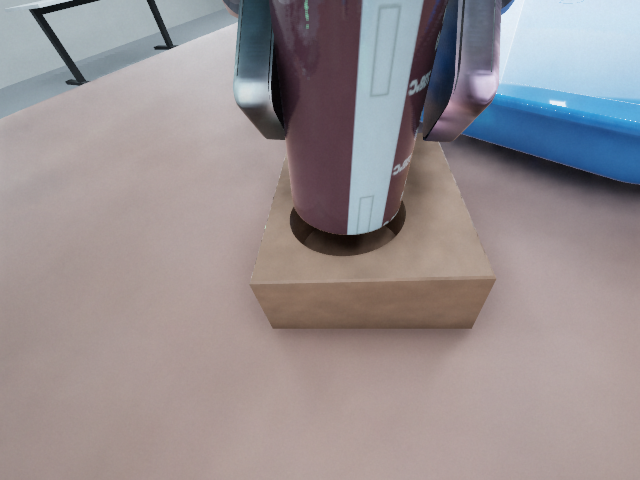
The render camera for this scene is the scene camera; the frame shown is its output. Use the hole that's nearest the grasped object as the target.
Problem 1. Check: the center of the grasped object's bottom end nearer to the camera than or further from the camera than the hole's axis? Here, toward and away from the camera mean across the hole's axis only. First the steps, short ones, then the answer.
Leading end at [345, 198], hole at [346, 212]
Gap along the axis ≈ 3.6 mm
Pushed straight in, it lands at [346, 208]
Its miss has a component of 3.9 px further from the camera
Scale that way ≈ 2.25 px/mm
Offset = 3.9 / 2.25 = 1.7 mm
Final answer: further
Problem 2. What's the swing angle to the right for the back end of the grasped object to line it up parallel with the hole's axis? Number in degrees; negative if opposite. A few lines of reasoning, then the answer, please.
Leading end at [345, 198]
30 mm back along its center line: [351, 86]
If it were straight, that would be at [335, 87]
The difference has a component of 16.1 px to the right
At about 4.79 px/mm, that's 16.1 / 4.79 = 3.4 mm
Its back end leans asin(3.4 / 30) = 7° that way, so its leading end points to the left
Final answer: -7
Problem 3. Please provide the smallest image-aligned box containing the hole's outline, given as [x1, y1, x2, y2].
[290, 178, 405, 256]
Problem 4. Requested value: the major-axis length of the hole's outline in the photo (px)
116 px
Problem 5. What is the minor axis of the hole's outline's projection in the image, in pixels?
77 px
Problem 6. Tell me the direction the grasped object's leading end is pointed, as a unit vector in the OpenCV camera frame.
[0.02, 0.68, 0.74]
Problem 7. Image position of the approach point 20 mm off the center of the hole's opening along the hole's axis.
[340, 149]
